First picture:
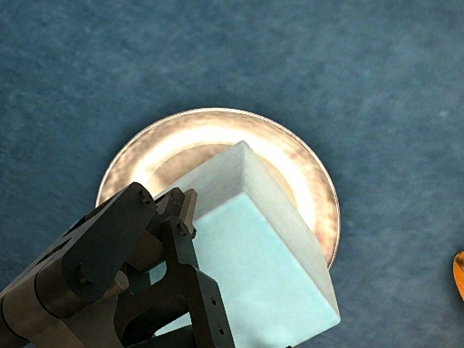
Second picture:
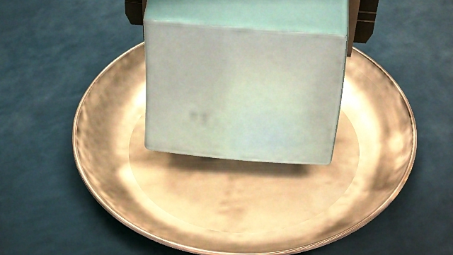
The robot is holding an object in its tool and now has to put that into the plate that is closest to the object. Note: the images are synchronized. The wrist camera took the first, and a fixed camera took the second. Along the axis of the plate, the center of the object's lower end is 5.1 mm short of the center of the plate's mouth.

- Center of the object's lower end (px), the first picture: [228, 223]
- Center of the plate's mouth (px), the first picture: [216, 231]
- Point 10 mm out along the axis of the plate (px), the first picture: [215, 238]
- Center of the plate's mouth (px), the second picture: [244, 124]
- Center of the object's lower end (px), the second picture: [241, 98]
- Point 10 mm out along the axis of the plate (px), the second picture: [244, 105]
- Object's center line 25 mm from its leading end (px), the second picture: [244, 52]
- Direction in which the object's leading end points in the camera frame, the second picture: [-0.03, 0.69, 0.72]
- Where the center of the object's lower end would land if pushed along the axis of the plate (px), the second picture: [241, 108]
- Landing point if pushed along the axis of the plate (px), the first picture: [228, 220]
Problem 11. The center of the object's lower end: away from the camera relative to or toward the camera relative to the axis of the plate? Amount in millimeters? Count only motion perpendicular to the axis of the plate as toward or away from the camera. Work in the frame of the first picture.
7.4 mm toward
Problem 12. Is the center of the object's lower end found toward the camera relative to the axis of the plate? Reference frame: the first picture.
Yes
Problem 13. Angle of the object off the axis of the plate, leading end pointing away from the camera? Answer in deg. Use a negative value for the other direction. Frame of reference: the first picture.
-3
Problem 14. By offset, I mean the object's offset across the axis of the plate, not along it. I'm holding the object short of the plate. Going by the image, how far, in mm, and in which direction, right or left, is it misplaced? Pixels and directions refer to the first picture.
6.1 mm, right
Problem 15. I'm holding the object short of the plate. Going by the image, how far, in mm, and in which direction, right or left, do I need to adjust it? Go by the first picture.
6.1 mm, left
